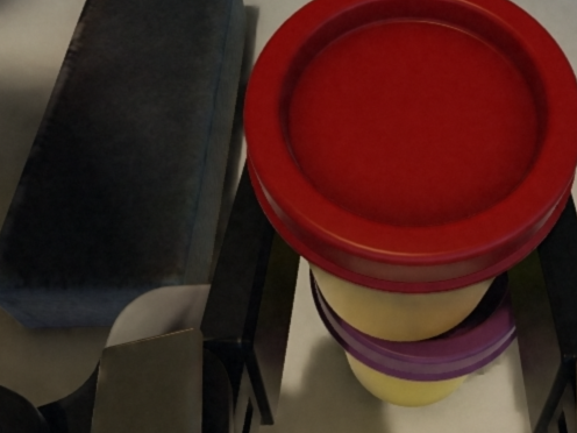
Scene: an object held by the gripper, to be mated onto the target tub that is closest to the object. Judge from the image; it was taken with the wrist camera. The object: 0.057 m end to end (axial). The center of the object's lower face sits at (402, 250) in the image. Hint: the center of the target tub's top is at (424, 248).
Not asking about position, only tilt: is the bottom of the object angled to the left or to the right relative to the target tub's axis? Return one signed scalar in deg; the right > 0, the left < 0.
0
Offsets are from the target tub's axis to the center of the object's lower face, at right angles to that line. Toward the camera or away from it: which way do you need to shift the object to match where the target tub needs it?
Away
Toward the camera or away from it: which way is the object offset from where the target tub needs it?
Toward
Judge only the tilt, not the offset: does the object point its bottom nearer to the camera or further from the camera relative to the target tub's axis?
further
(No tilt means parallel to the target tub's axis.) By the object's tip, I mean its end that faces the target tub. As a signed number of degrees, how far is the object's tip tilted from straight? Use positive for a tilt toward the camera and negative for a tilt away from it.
-7°
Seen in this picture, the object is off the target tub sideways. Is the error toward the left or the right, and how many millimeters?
Toward the left, 4.4 mm
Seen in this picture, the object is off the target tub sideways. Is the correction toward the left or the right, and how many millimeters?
Toward the right, 4.4 mm
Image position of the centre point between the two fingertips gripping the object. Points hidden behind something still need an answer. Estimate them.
(406, 177)
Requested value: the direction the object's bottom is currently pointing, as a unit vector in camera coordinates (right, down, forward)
[0.00, 0.49, 0.87]
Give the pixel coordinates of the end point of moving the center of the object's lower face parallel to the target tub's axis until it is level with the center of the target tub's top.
(401, 259)
